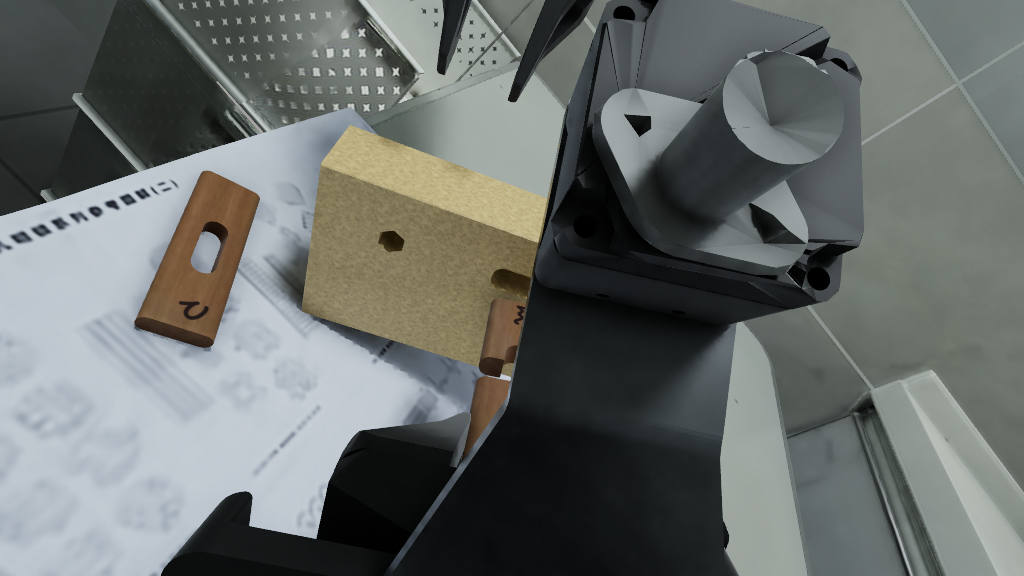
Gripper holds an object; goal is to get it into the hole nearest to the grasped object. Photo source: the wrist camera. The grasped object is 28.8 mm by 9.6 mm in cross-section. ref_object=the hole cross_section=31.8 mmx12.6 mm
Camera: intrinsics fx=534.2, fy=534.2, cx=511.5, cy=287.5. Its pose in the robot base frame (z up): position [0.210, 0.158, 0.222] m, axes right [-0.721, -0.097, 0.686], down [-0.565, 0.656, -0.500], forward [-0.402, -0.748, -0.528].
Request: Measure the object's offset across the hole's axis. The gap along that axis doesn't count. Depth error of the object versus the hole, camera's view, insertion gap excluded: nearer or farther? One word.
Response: farther
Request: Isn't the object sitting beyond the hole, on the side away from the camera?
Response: Yes
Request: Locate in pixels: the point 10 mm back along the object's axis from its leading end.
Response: x=520, y=325
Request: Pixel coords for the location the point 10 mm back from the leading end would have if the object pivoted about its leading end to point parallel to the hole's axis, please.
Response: x=520, y=327
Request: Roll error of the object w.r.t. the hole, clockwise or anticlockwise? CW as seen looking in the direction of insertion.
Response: Anticlockwise
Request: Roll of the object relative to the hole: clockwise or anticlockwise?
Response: Anticlockwise
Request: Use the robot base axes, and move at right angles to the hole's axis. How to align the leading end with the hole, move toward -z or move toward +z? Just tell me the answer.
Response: +z
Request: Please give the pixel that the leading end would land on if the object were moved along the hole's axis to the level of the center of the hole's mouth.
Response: x=524, y=294
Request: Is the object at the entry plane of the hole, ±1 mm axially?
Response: No
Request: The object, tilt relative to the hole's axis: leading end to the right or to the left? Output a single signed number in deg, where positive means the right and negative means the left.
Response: 0
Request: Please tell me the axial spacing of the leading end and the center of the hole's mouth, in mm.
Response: 11.4 mm
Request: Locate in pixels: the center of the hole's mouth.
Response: x=524, y=287
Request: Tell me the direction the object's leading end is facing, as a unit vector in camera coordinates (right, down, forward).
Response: [0.08, -0.55, 0.83]
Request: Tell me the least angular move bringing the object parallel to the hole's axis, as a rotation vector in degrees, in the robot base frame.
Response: [-6, 0, 5]
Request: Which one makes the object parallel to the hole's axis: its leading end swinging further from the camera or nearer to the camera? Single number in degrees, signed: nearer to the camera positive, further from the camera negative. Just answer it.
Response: 8
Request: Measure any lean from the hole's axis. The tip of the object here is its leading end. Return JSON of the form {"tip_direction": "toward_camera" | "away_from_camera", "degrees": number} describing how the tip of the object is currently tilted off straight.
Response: {"tip_direction": "away_from_camera", "degrees": 8}
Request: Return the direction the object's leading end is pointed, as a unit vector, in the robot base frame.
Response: [-0.08, -0.99, -0.11]
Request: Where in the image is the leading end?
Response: x=522, y=311
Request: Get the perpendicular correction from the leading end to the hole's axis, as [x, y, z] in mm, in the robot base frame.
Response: [3.1, 0.0, 3.5]
